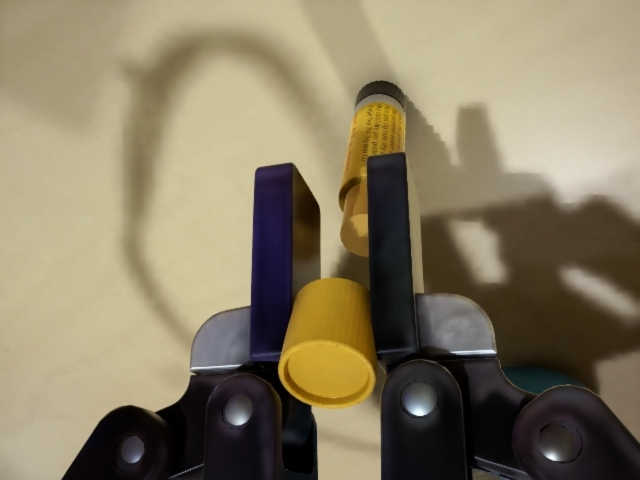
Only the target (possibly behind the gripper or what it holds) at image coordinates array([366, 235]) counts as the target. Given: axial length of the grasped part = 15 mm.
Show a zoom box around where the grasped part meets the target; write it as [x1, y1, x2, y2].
[160, 100, 540, 480]
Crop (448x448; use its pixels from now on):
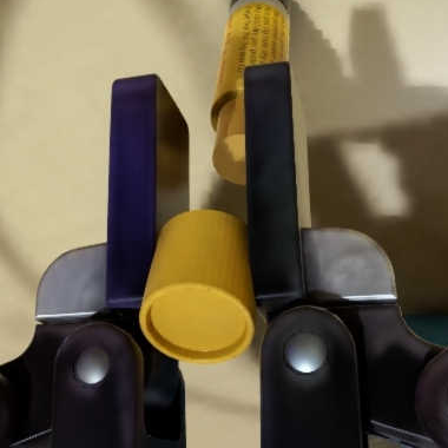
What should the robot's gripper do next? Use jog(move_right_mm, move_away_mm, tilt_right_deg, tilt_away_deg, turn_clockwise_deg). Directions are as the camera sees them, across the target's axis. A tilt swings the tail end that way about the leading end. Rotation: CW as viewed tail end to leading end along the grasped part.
jog(3.8, 6.5, 1, 1, 0)
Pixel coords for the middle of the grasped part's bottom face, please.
[208, 248]
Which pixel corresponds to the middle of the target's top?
[243, 160]
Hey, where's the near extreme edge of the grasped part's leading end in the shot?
[213, 208]
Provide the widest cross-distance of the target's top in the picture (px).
63
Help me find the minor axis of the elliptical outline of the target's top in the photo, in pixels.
50
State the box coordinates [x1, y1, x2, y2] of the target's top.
[212, 134, 275, 184]
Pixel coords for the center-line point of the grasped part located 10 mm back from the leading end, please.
[201, 297]
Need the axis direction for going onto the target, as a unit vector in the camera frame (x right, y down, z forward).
[0.12, -0.60, 0.79]
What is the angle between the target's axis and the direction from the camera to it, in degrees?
37
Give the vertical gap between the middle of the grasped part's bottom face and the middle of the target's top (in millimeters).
30.9
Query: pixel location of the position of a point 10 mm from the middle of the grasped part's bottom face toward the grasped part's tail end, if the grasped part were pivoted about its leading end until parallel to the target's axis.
[201, 298]
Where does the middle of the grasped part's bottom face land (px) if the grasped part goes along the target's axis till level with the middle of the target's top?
[226, 128]
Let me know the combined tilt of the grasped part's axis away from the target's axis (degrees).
1
